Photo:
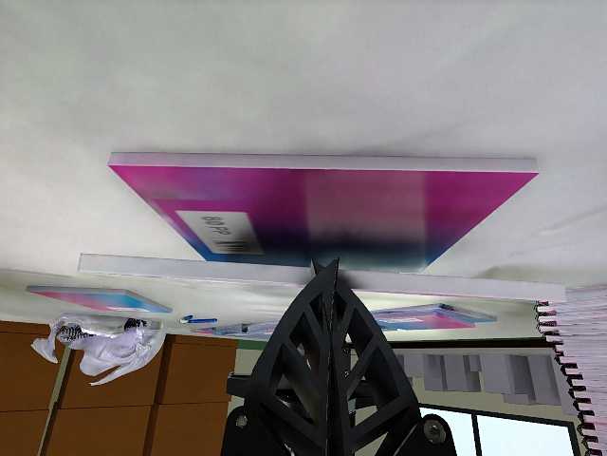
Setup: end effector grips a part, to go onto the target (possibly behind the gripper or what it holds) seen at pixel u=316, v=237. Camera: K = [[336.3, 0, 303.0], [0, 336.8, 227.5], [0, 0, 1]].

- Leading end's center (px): x=314, y=276
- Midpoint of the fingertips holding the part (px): x=324, y=268
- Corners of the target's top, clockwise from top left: x=106, y=164, x=541, y=172, x=420, y=273, x=212, y=267
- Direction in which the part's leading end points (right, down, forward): [0.06, -0.98, 0.18]
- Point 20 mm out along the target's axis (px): x=315, y=265
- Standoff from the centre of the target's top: 29.2 mm
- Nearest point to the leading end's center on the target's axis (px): x=315, y=278
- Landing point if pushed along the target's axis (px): x=315, y=233
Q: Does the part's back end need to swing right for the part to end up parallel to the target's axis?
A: Yes
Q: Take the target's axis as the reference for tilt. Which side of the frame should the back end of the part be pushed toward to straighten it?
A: Right
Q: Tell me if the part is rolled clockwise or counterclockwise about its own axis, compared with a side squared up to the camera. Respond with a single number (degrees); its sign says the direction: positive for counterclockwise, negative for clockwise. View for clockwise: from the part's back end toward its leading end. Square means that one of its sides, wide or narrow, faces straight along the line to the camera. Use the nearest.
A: -2
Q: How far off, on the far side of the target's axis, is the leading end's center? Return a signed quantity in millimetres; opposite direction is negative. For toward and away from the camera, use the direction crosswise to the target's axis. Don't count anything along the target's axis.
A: -7.3
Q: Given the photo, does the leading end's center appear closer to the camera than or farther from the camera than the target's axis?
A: Closer
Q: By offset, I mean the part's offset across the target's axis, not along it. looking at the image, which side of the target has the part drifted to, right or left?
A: left
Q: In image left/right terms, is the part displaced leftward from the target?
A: Yes
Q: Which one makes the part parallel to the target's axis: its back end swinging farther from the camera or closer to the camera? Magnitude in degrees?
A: Closer, 11 deg
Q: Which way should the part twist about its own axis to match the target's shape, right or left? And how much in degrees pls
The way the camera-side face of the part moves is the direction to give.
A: Left, 2 deg
